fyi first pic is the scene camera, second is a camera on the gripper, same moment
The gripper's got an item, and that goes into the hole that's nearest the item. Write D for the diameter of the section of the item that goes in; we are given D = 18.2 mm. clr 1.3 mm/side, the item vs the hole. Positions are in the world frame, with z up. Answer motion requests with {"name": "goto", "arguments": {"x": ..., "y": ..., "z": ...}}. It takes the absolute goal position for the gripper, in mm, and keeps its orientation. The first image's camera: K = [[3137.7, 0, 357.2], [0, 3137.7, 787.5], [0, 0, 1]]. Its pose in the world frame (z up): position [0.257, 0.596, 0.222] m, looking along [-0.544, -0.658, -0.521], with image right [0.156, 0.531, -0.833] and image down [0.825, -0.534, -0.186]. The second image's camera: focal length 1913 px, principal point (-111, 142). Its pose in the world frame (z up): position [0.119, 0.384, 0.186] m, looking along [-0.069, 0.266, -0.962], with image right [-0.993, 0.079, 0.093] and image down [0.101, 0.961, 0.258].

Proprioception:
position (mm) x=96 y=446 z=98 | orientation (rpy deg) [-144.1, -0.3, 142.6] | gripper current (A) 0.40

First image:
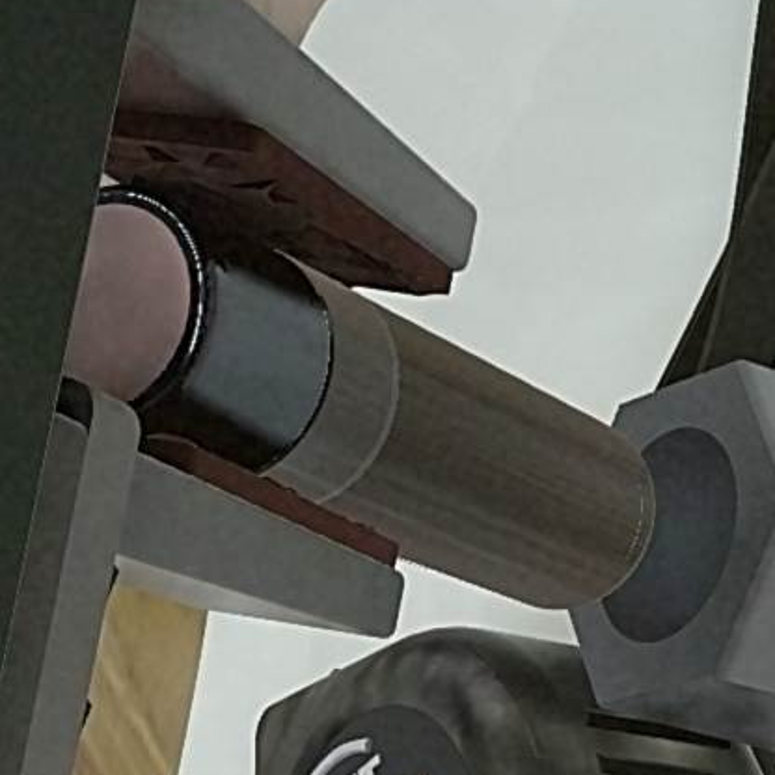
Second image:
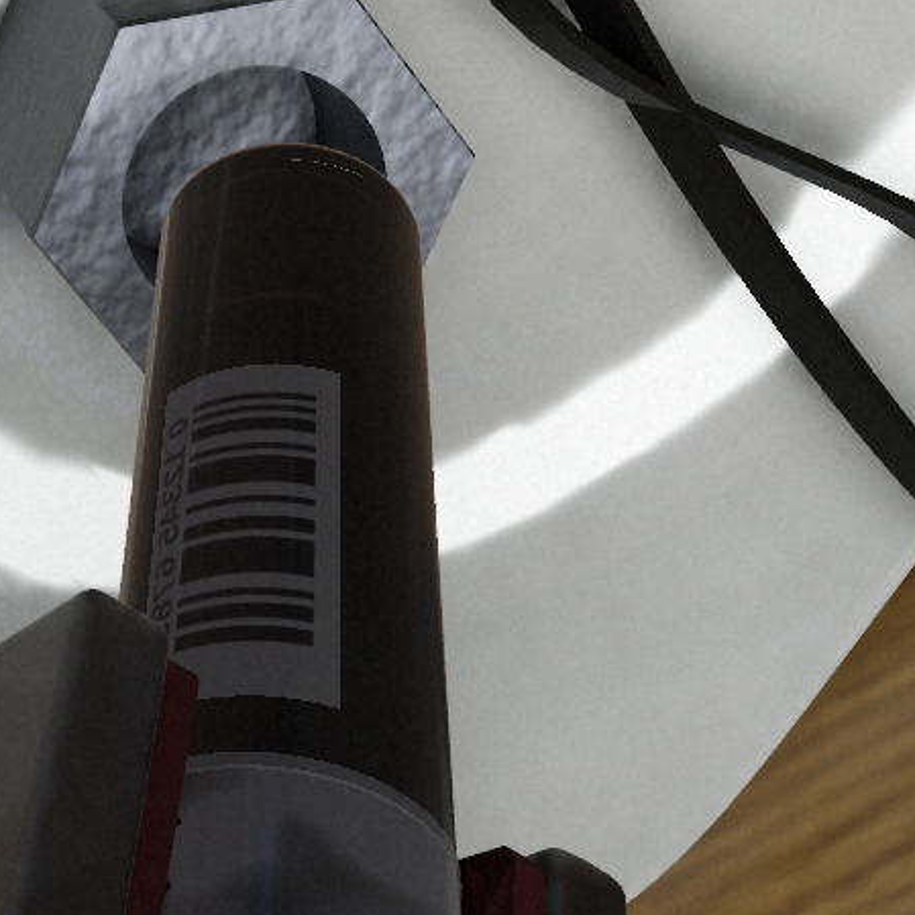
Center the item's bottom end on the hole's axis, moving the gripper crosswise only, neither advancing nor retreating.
{"name": "goto", "arguments": {"x": 95, "y": 447, "z": 98}}
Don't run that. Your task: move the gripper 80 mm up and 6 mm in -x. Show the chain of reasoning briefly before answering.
Now at x=96 y=446 z=98
Move by x=-6 y=0 z=80
x: 96 - 6 = 90
y: 446 + 0 = 446
z: 98 + 80 = 178
Answer: {"name": "goto", "arguments": {"x": 90, "y": 446, "z": 178}}
